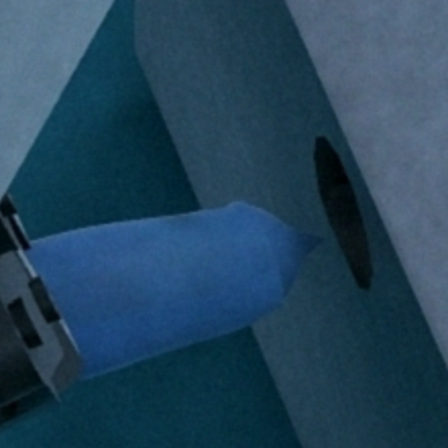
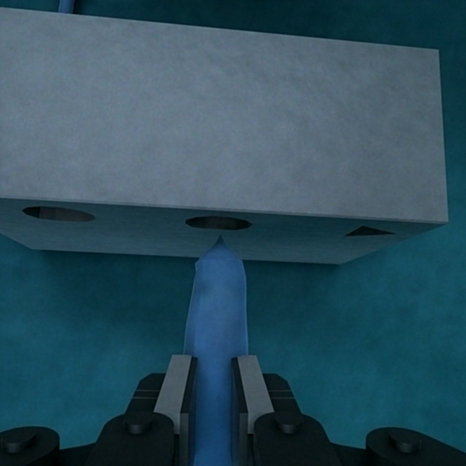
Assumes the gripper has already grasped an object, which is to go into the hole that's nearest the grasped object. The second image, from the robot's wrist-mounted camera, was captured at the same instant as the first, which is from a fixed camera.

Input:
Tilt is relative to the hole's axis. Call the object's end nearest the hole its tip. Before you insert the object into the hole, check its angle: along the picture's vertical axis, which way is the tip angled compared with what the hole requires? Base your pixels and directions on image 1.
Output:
Down
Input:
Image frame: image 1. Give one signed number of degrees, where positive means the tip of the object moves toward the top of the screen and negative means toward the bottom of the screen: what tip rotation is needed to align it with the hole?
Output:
2
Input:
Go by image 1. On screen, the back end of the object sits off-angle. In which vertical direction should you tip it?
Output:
Down
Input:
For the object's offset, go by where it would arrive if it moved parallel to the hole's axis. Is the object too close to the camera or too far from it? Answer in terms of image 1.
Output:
Too far
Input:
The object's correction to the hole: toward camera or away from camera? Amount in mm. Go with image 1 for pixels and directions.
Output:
Toward camera, 2.0 mm.
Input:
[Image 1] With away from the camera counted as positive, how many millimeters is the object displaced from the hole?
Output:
2.0 mm
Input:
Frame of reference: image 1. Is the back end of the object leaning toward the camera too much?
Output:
Yes
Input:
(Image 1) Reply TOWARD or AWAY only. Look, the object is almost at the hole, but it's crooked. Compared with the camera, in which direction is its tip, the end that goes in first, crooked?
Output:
AWAY
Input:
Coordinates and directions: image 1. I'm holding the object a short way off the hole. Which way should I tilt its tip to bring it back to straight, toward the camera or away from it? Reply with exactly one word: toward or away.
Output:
toward
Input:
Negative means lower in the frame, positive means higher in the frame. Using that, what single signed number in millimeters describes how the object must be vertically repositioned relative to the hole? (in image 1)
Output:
+2.1 mm
